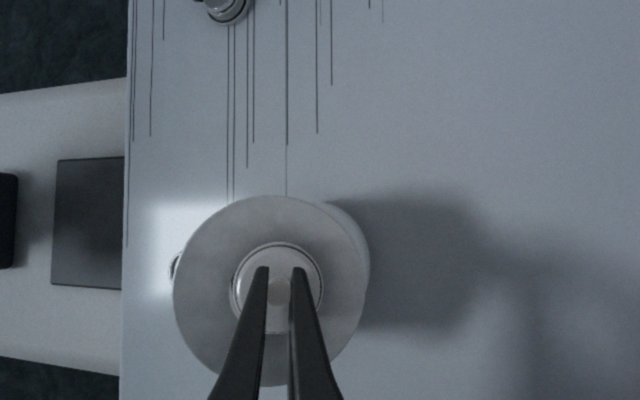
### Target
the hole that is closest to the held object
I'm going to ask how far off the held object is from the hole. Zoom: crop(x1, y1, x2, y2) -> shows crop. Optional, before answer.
crop(200, 190, 370, 360)
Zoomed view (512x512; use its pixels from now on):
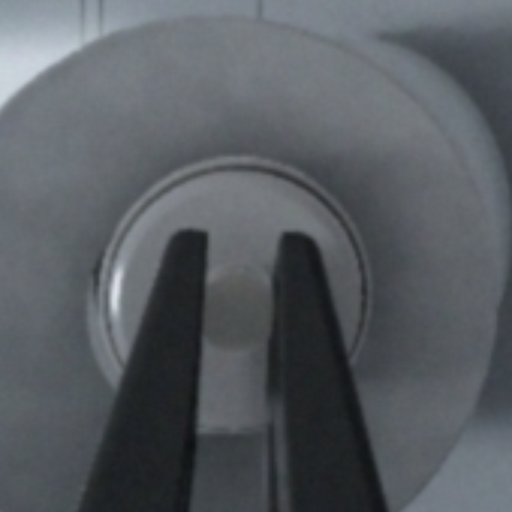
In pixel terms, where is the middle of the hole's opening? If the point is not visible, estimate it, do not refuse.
(217, 307)
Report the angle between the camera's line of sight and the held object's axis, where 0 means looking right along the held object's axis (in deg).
8
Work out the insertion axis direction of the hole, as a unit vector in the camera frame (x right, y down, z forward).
[-0.16, -0.03, 0.99]
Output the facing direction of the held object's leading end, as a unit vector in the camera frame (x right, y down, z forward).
[-0.11, 0.07, 0.99]
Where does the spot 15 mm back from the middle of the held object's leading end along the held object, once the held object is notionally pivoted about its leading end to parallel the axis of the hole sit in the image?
(245, 324)
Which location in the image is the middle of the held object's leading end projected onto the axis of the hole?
(220, 324)
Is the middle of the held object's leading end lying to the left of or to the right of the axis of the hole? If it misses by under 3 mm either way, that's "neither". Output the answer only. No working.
neither
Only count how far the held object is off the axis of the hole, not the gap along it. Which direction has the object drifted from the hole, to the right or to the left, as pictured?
It has drifted to the right.
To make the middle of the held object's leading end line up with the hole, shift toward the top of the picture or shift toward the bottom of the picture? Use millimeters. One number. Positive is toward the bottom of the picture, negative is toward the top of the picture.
+4.0
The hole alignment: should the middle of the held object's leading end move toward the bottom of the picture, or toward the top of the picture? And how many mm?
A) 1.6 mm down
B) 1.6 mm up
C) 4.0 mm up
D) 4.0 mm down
D
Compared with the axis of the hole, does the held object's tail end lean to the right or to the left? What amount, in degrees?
3° left
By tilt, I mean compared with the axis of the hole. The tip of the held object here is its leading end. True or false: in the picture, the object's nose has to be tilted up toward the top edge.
True
